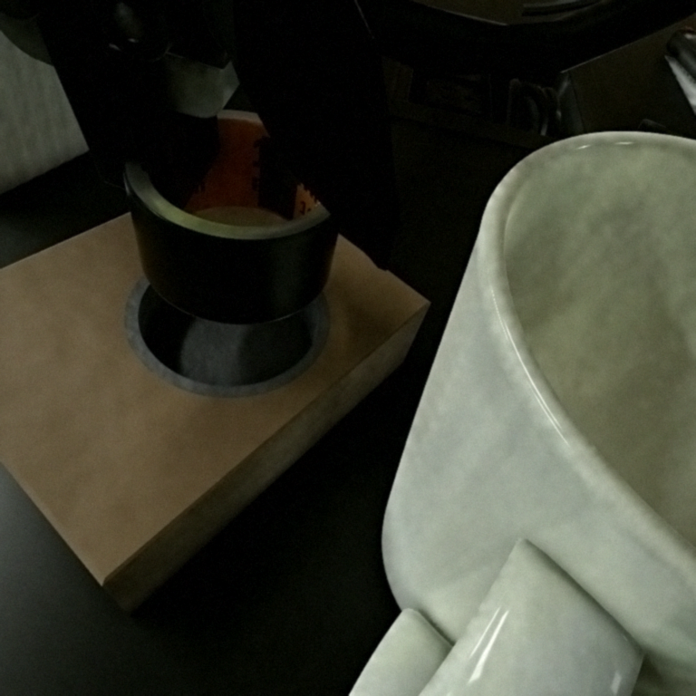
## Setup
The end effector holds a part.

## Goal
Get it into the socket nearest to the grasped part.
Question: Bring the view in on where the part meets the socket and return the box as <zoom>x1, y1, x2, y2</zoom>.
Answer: <zoom>20, 150, 400, 530</zoom>
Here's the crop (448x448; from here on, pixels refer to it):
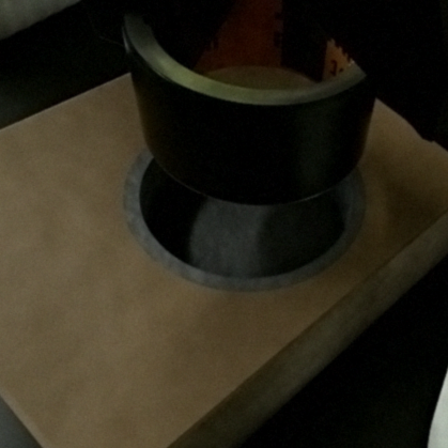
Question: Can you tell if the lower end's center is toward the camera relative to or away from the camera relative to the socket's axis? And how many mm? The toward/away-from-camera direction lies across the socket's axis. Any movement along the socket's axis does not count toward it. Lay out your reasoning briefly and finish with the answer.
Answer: Lower end at (259, 122), socket at (250, 190)
Gap along the axis ≈ 18.8 mm
Pushed straight in, it lands at (258, 179)
Its miss has a component of 10.8 px away from the camera
Scale that way ≈ 3.2 px/mm
Offset = 10.8 / 3.2 = 3.4 mm
Final answer: away, 3.4 mm
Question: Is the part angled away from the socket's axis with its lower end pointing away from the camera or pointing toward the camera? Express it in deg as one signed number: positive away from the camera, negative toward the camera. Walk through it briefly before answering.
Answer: Lower end at (259, 122)
20 mm back along its center line: (261, 46)
If it were straight, that would be at (260, 46)
The difference has a component of 0.4 px away from the camera
At about 3.33 px/mm, that's 0.4 / 3.33 = 0.1 mm
Its rear end leans asin(0.1 / 20) = 0° that way
Final answer: 0
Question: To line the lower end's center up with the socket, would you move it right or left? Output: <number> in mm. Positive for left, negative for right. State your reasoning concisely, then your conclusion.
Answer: Lower end at (259, 122), socket at (250, 190)
Gap along the axis ≈ 18.8 mm
Pushed straight in, it lands at (258, 179)
Its miss has a component of 8.0 px right
Scale that way ≈ 4.28 px/mm
Offset = 8.0 / 4.28 = 1.9 mm
Final answer: 1.9
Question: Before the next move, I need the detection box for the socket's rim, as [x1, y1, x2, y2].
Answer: [139, 119, 352, 278]
